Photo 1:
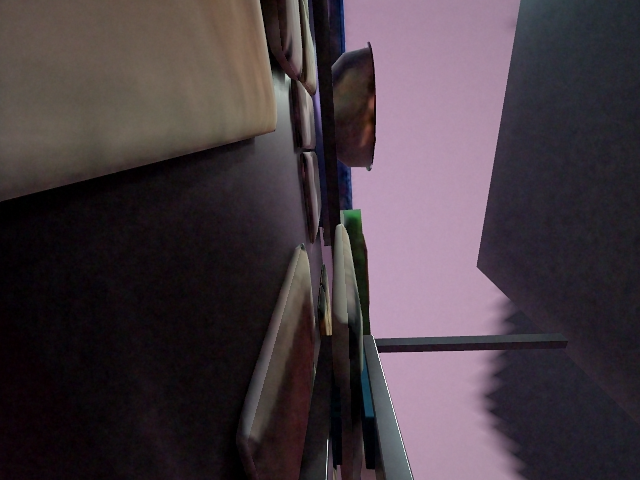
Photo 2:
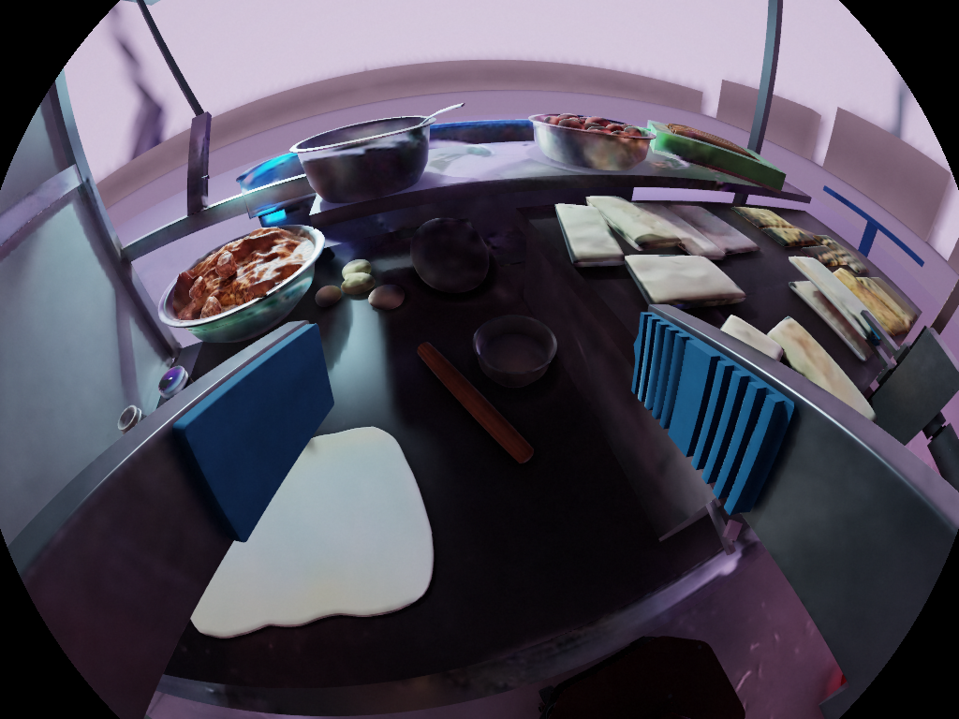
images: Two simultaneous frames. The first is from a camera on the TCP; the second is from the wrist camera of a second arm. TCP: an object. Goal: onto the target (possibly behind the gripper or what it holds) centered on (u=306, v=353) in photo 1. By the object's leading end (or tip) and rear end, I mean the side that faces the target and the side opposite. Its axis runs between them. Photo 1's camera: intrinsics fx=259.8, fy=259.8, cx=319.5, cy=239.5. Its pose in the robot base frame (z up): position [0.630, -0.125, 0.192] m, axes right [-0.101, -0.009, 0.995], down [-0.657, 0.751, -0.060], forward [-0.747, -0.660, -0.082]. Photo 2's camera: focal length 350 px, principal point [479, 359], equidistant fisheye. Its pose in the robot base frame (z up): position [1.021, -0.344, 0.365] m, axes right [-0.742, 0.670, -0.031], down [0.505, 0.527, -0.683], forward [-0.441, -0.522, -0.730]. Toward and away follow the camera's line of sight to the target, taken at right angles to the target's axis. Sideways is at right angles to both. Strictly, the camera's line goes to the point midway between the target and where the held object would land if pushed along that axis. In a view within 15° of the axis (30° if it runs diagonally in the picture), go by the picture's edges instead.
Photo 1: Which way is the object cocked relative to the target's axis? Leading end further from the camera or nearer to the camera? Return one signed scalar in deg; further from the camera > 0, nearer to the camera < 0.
-1

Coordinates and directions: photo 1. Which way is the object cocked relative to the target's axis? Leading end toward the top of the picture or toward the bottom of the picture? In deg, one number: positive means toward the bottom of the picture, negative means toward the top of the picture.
-1

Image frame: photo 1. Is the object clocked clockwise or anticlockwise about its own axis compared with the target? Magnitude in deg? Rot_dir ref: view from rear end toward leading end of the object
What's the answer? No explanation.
6 deg clockwise

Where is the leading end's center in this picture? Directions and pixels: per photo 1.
[335, 309]

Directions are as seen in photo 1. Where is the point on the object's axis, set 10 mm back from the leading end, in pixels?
[349, 308]

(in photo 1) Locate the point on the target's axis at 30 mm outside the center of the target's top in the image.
[348, 352]

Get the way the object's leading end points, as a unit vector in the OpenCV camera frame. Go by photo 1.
[-1.00, 0.04, 0.08]

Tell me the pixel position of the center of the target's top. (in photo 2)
[840, 311]

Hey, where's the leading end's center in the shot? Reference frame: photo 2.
[836, 296]

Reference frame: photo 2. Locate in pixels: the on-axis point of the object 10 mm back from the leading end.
[839, 291]

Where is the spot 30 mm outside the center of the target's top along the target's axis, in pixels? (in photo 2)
[849, 296]

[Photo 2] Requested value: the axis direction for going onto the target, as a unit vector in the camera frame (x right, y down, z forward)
[0.03, 0.68, 0.73]

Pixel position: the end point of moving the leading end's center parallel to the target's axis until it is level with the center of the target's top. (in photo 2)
[829, 308]

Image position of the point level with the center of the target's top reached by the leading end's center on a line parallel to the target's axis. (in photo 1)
[303, 310]
